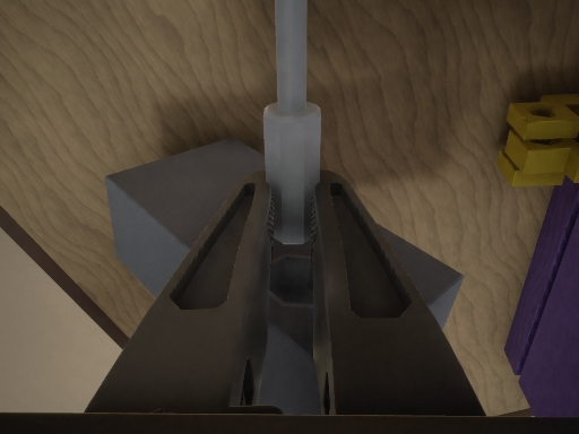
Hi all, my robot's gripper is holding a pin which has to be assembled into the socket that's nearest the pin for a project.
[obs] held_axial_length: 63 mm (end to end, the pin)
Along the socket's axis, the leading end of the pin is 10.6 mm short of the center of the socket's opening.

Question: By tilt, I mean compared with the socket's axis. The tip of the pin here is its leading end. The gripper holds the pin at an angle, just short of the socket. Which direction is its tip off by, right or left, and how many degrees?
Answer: Right, 6 degrees

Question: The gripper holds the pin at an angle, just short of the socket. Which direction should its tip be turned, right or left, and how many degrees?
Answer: Left, 6 degrees

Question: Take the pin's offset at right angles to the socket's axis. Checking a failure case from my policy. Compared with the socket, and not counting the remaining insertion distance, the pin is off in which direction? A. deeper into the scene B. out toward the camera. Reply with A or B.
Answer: A

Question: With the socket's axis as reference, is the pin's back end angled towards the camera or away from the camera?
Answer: away
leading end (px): x=293, y=232
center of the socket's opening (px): x=298, y=279
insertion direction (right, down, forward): [-0.09, 0.82, 0.57]
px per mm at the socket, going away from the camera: 2.7
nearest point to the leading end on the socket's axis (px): x=303, y=246
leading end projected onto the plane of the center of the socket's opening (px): x=289, y=265
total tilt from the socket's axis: 7°
